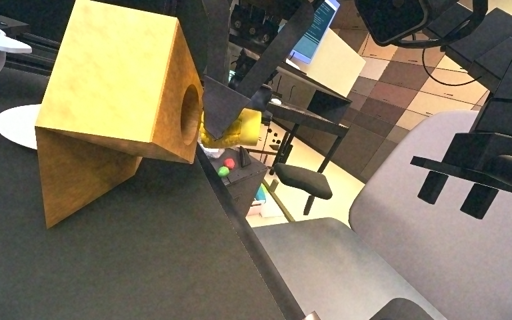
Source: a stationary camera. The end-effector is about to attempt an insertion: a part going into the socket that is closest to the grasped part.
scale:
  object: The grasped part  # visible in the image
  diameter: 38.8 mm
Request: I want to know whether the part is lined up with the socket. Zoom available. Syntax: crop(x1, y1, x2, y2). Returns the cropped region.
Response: crop(130, 50, 270, 190)
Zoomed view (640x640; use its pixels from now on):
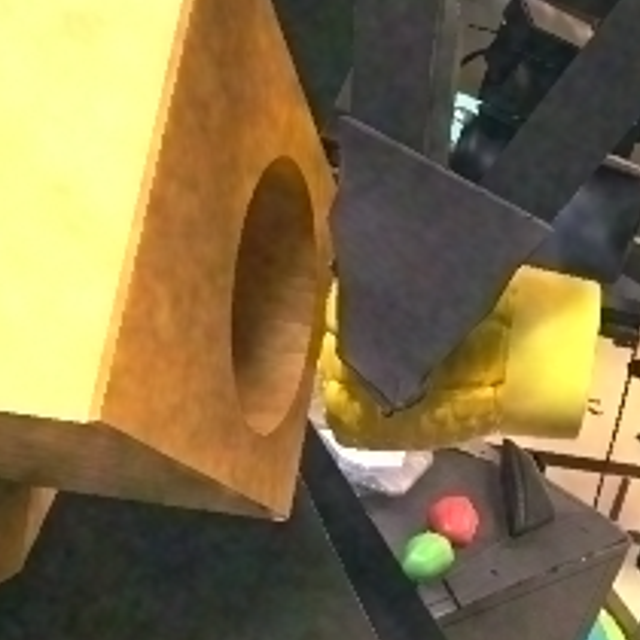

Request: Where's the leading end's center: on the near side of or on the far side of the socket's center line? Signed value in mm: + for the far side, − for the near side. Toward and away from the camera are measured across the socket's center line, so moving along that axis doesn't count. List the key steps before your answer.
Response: Leading end at [347, 327], socket at [279, 300]
Gap along the axis ≈ 8.1 mm
Pushed straight in, it lands at [296, 319]
Its miss has a component of 18.5 px to the far side
Scale that way ≈ 1.87 px/mm
Offset = 18.5 / 1.87 = 9.9 mm
Final answer: 9.9

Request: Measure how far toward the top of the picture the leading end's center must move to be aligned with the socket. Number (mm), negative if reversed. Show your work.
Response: Leading end at [347, 327], socket at [279, 300]
Gap along the axis ≈ 8.1 mm
Pushed straight in, it lands at [296, 319]
Its miss has a component of 16.3 px toward the bottom of the picture
Scale that way ≈ 6.62 px/mm
Offset = 16.3 / 6.62 = 2.5 mm
Final answer: 2.5

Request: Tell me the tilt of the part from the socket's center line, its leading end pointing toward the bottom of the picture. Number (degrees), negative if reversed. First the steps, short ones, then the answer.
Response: Leading end at [347, 327]
30 mm back along its center line: [533, 354]
If it were straight, that would be at [533, 356]
The difference has a component of 1.8 px toward the top of the picture
At about 6.21 px/mm, that's 1.8 / 6.21 = 0.3 mm
Its rear end leans asin(0.3 / 30) = 1° that way, so its leading end points toward the bottom of the picture
Final answer: 1

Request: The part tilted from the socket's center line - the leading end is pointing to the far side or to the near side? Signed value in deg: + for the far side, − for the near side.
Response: 0
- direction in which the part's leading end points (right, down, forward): [-0.99, -0.13, -0.08]
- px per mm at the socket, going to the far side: 2.0
